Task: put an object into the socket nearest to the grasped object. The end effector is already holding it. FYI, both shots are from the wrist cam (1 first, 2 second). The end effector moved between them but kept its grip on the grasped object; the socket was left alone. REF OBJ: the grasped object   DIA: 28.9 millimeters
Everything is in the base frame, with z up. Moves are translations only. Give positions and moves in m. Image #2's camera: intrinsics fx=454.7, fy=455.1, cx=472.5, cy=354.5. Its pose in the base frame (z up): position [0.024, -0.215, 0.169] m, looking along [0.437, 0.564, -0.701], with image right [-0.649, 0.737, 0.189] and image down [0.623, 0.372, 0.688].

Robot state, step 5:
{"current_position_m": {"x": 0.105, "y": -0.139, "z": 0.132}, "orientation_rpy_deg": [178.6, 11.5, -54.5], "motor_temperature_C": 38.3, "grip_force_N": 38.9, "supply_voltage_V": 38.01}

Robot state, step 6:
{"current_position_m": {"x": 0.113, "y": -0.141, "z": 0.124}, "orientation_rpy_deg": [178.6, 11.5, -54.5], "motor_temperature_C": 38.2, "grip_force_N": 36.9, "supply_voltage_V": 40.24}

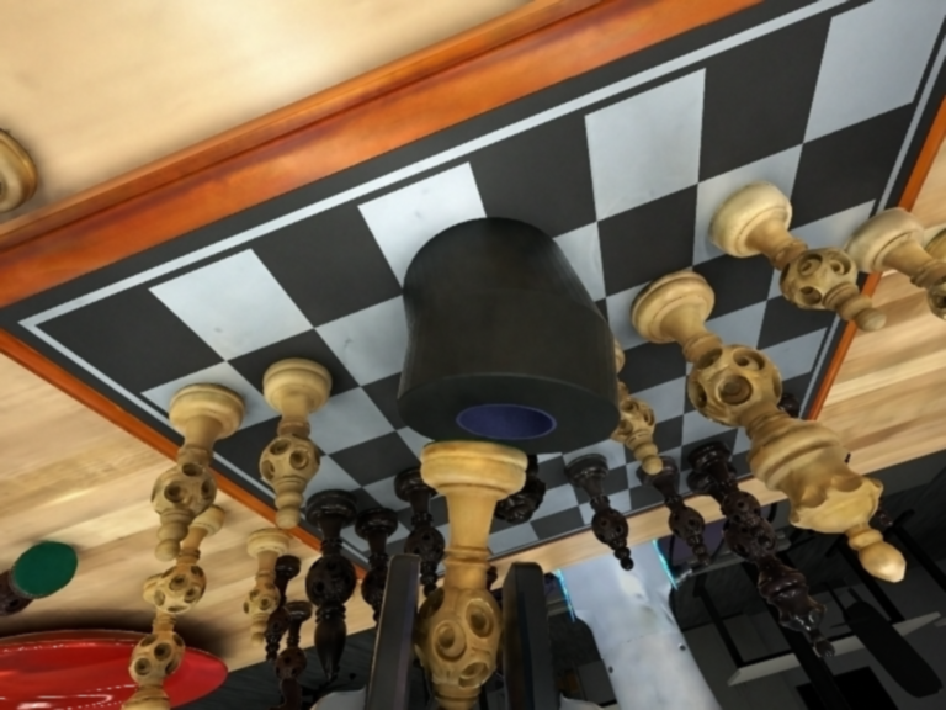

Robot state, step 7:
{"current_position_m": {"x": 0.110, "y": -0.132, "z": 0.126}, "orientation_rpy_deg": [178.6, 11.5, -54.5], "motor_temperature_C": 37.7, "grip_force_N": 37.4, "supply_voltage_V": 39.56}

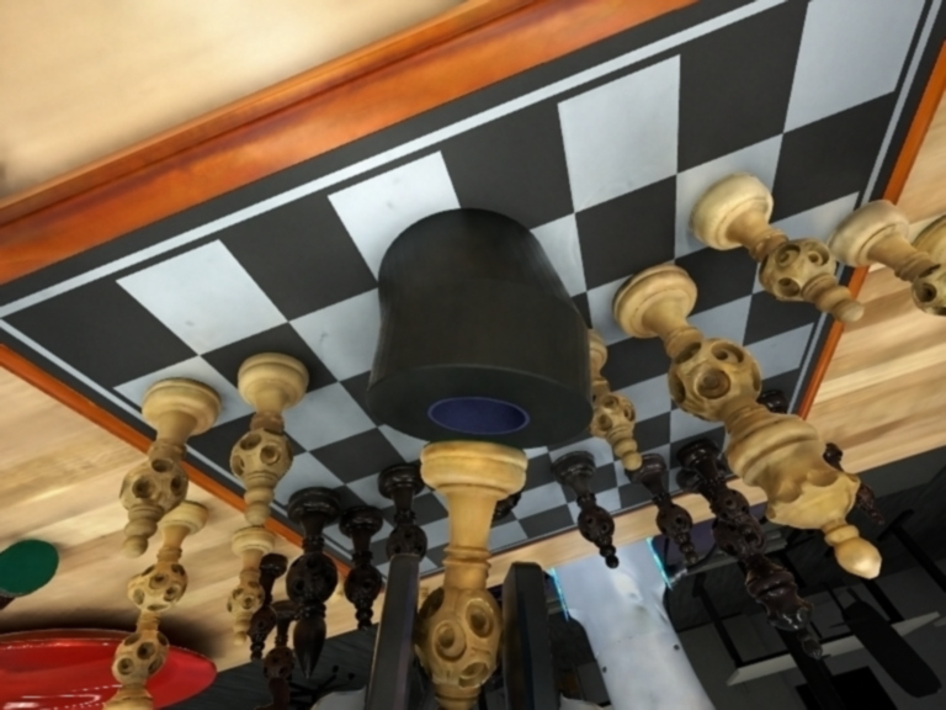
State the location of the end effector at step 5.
{"x": 0.105, "y": -0.139, "z": 0.132}
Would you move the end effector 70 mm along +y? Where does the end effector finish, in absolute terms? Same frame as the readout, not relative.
{"x": 0.110, "y": -0.062, "z": 0.126}
